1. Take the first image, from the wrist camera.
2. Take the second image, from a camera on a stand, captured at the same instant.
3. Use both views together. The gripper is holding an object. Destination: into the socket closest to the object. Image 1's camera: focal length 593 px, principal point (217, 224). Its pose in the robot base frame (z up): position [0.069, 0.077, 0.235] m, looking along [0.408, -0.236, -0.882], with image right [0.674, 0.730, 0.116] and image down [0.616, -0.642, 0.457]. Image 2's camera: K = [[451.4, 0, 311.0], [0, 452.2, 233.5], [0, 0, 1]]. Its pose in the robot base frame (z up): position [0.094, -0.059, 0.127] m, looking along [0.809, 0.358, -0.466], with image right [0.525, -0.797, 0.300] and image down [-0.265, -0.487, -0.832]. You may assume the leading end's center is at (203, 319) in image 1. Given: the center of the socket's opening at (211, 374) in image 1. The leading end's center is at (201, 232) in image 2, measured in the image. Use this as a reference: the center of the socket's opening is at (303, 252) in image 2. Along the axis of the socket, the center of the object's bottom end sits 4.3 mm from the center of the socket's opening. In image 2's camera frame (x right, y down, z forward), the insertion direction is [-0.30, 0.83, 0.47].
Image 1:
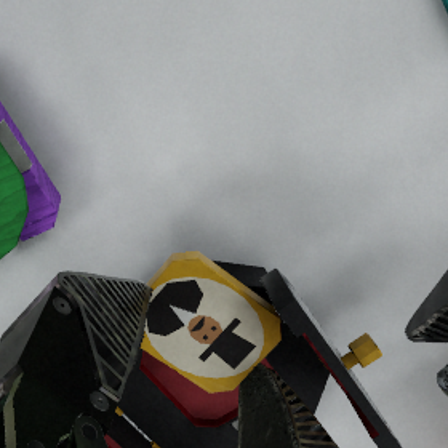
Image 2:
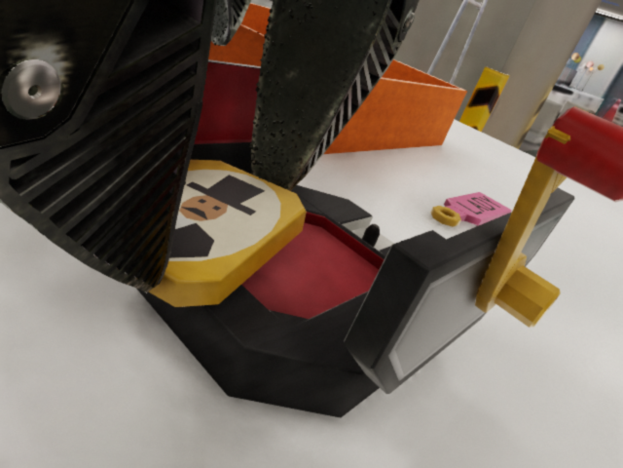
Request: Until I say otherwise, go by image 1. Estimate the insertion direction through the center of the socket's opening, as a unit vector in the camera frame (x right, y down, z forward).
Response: [-0.12, -0.46, 0.88]

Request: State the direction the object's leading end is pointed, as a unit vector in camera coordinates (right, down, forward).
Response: [-0.07, -0.34, 0.94]

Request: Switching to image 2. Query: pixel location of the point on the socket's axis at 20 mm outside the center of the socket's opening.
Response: (325, 190)

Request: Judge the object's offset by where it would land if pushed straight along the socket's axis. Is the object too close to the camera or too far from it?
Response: Too close

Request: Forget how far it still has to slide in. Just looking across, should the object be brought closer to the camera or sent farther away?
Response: farther away

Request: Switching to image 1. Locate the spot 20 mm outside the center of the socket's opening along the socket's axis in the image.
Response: (218, 413)

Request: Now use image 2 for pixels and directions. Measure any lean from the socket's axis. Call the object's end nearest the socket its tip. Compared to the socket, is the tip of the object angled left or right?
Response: Right.

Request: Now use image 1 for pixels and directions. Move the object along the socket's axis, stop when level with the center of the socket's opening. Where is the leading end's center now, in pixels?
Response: (202, 311)

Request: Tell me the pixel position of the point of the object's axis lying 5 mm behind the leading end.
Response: (203, 326)

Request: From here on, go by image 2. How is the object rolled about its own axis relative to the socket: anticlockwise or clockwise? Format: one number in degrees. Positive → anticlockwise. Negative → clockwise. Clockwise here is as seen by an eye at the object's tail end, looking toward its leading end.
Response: 17

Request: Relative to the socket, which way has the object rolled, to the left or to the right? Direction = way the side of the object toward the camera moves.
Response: right

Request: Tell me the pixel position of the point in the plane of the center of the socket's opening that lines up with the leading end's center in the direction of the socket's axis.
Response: (198, 246)

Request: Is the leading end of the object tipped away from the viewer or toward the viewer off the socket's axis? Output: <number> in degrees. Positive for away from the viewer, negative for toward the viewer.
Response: 5

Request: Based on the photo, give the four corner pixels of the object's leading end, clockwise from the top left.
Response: (60, 243), (202, 173), (312, 223), (199, 322)

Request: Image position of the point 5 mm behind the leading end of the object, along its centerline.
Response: (202, 215)
